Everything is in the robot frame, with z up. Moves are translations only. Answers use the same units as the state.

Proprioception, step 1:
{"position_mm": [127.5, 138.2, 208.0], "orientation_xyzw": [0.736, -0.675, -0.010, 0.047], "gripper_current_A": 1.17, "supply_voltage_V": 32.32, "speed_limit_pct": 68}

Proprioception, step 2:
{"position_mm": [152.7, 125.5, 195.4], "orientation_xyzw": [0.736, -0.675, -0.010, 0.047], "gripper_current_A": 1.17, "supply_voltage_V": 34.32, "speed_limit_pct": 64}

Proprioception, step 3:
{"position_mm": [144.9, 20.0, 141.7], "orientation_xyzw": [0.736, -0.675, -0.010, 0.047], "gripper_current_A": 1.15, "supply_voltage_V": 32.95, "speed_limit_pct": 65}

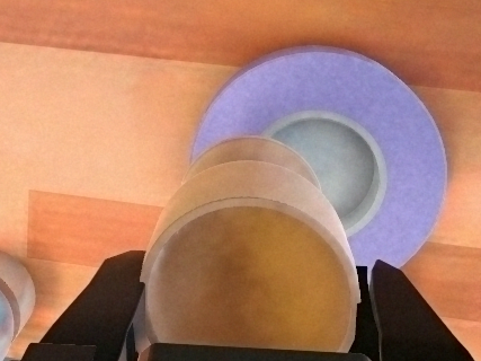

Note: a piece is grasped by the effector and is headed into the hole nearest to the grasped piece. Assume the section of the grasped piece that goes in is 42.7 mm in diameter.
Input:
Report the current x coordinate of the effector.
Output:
144.9

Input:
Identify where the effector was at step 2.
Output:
[152.7, 125.5, 195.4]

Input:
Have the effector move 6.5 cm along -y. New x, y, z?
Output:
[144.9, -45.0, 141.7]
